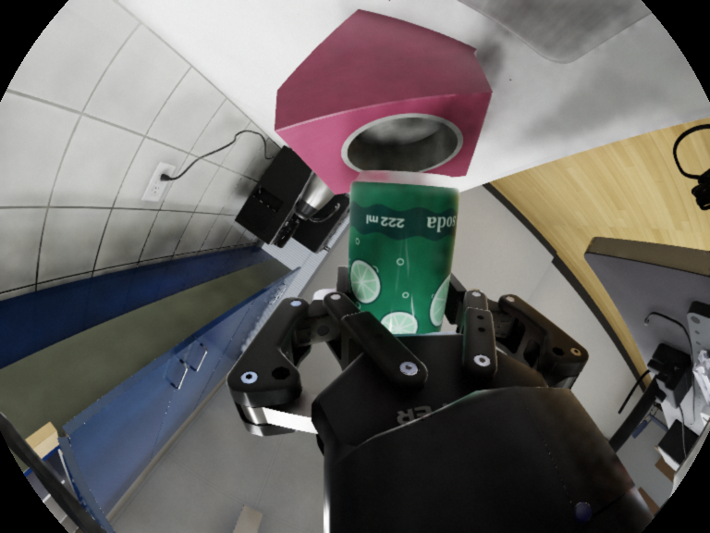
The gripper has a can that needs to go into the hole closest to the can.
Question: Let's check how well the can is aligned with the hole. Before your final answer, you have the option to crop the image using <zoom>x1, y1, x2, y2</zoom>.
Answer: <zoom>180, 60, 560, 440</zoom>
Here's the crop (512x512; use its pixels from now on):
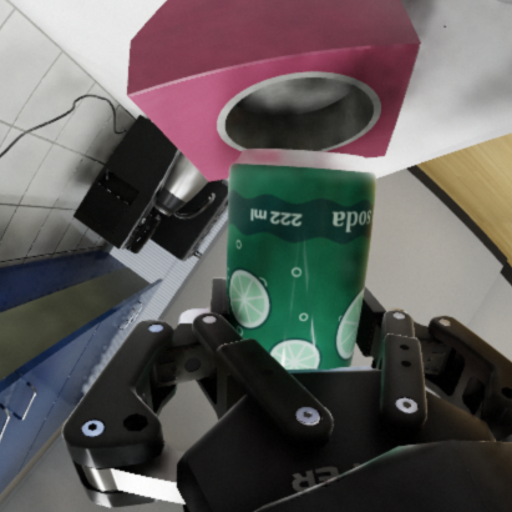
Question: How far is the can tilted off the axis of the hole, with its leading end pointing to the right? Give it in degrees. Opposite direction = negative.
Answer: 12
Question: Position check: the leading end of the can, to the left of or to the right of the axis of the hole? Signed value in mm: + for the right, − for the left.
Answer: -0.7
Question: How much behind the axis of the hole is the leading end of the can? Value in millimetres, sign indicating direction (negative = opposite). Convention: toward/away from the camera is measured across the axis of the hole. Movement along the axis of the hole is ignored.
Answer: -0.7
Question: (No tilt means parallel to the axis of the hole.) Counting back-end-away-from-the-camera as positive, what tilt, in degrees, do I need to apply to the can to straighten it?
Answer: -23 degrees
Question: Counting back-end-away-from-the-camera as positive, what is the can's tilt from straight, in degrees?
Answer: 23 degrees
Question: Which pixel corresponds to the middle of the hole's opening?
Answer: [300, 122]
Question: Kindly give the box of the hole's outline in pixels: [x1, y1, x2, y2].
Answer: [224, 77, 373, 154]
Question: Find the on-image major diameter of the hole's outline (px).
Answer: 150 px
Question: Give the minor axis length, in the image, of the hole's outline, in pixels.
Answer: 75 px
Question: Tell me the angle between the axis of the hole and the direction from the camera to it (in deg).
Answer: 60°
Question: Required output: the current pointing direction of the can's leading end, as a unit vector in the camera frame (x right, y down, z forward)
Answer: [0.03, -0.95, -0.32]
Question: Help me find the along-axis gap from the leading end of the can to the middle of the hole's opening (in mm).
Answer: 14.1 mm
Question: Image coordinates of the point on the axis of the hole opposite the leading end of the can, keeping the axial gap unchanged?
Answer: [305, 152]
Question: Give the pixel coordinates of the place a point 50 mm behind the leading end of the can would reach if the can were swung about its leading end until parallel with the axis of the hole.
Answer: [321, 278]
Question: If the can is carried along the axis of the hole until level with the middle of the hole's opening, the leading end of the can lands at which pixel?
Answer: [298, 121]
